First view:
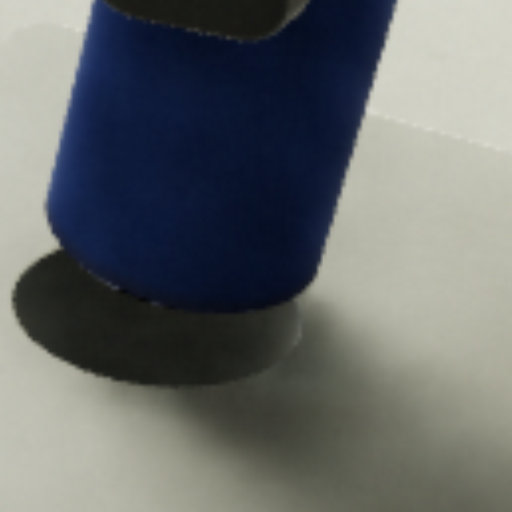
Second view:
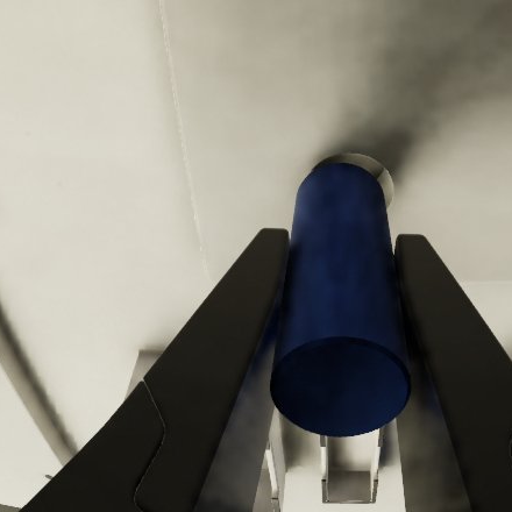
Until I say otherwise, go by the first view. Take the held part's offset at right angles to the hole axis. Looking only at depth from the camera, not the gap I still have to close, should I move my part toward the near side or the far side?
Toward the near side.

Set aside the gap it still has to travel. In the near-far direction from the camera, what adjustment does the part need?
Move it nearer the camera.

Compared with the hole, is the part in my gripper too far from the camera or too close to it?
It's too far from the camera.

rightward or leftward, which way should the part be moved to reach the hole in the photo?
leftward

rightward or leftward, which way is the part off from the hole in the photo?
rightward

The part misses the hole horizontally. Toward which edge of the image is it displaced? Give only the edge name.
right

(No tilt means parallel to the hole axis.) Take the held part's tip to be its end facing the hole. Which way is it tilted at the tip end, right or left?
left

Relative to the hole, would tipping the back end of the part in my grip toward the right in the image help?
No

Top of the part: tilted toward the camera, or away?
Toward

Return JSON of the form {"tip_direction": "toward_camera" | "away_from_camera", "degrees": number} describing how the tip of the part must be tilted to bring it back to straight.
{"tip_direction": "toward_camera", "degrees": 3}

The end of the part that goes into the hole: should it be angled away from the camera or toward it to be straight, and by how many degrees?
Toward the camera, 3°
